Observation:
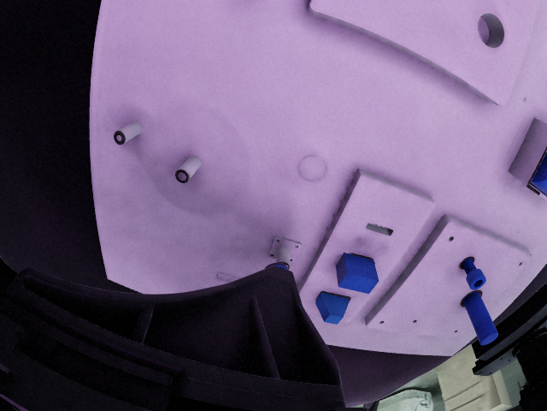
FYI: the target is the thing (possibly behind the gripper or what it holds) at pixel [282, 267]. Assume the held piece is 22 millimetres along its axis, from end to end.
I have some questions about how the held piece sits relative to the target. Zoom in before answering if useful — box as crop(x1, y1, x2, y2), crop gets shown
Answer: crop(220, 210, 320, 310)
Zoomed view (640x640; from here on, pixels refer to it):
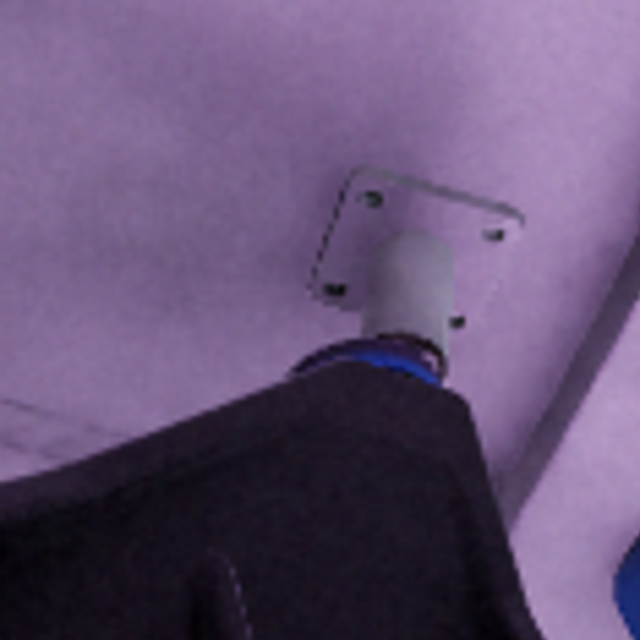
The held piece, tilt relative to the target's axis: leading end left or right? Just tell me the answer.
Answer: Left
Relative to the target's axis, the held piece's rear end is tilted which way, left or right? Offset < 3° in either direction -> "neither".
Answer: Right
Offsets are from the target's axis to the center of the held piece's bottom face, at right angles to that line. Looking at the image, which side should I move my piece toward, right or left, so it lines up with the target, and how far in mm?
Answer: Right, 3.4 mm
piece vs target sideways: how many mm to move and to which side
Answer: 3.4 mm, right
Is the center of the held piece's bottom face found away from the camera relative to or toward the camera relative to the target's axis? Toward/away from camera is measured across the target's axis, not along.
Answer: Toward
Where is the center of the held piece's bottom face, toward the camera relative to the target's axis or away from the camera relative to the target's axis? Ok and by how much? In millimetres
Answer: 2.9 mm toward
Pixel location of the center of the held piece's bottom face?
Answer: (360, 393)
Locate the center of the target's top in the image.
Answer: (401, 368)
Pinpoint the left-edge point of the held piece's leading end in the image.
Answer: (277, 394)
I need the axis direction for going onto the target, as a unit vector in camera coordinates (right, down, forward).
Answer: [0.10, -0.52, 0.85]
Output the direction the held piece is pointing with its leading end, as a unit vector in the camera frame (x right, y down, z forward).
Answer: [-0.08, -0.52, 0.85]
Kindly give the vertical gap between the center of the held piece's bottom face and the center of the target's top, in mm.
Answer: 6.7
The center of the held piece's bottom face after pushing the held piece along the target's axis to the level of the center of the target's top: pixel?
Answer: (367, 341)
